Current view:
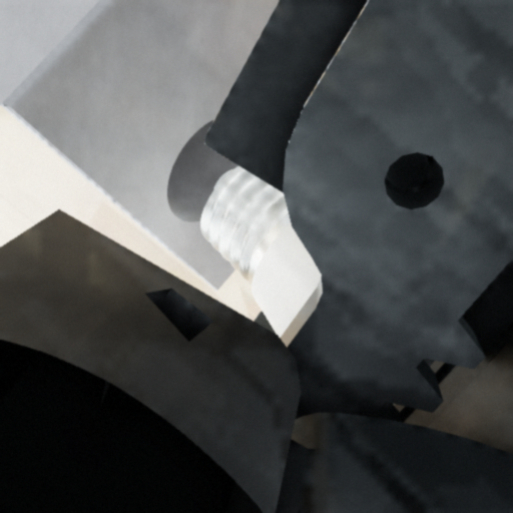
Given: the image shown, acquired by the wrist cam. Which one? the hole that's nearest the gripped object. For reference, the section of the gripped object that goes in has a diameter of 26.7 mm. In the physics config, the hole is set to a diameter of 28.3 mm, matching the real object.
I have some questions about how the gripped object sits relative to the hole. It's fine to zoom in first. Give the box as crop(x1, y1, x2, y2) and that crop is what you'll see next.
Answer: crop(100, 50, 350, 300)
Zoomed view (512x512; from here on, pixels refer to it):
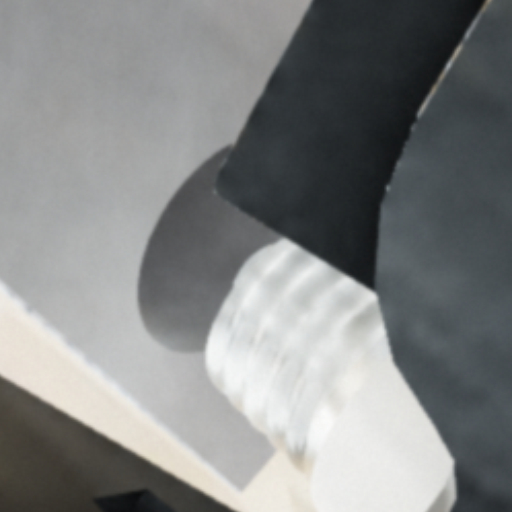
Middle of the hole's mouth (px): (234, 247)
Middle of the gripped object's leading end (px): (255, 269)
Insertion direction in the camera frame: [-0.71, -0.54, 0.45]
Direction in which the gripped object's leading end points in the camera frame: [-0.65, -0.63, 0.43]
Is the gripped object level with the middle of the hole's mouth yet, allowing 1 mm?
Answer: Yes
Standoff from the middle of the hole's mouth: 1 mm
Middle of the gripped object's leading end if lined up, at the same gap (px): (240, 251)
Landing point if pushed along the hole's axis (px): (250, 265)
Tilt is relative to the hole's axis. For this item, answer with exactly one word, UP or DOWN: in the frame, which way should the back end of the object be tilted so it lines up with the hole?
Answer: UP
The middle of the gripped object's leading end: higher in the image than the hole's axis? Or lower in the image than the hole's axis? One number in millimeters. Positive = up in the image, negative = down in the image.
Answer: -1
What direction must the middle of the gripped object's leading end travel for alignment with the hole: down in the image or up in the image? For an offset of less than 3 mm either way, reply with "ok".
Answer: ok
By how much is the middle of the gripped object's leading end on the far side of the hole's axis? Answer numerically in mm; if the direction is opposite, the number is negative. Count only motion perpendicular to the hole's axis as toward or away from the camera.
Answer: 5
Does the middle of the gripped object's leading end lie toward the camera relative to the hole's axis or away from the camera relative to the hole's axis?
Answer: Away
